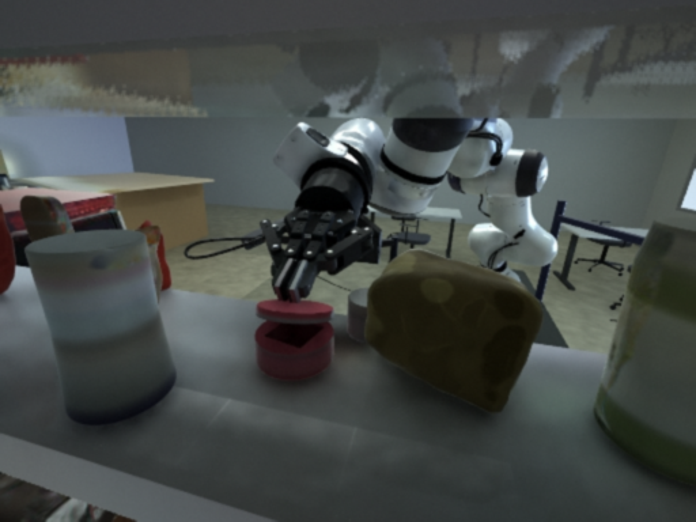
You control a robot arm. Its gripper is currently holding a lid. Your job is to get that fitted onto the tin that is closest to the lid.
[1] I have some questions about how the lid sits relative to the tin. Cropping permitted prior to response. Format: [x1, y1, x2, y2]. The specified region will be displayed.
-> [180, 260, 350, 430]
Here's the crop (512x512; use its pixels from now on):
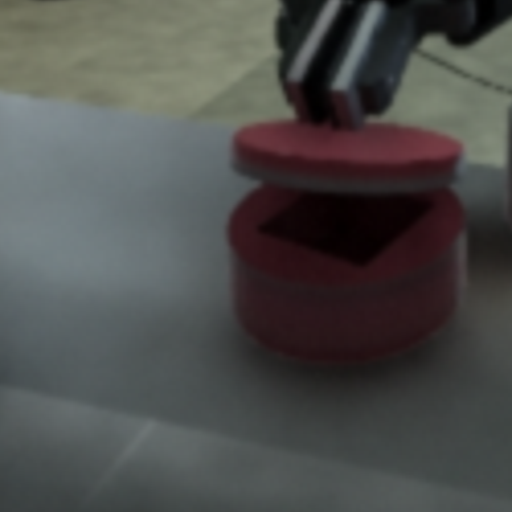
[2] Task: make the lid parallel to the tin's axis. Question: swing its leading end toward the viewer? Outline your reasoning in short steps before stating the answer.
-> If it were straight, the lid would be seen about 62° from end-on
It's seen about 78° from end-on
Its upper end leans 78 - 62 = 16° away from the viewer, so its leading end points toward the viewer
Final answer: no
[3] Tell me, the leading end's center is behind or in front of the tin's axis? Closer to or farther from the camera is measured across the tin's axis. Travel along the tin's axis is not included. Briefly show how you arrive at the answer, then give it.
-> Leading end at (349, 166), tin at (348, 216)
Gap along the axis ≈ 12.1 mm
Pushed straight on, it lands at (350, 204)
Its miss has a component of 11.9 px away from the viewer
Scale that way ≈ 1.84 px/mm
Offset = 11.9 / 1.84 = 6.5 mm
Final answer: behind
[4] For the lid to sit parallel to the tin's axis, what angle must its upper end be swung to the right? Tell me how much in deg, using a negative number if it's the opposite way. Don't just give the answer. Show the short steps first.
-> Leading end at (349, 166)
10 mm back along its center line: (351, 131)
If it were straight, that would be at (348, 134)
The difference has a component of 3.7 px to the right
At about 3.6 px/mm, that's 3.7 / 3.6 = 1.0 mm
Its upper end leans asin(1.0 / 10) = 6° that way, so its leading end points to the left
Final answer: -6
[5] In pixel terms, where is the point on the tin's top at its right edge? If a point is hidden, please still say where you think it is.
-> (464, 209)
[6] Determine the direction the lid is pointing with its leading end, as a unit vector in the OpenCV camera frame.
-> [-0.08, 1.00, 0.02]
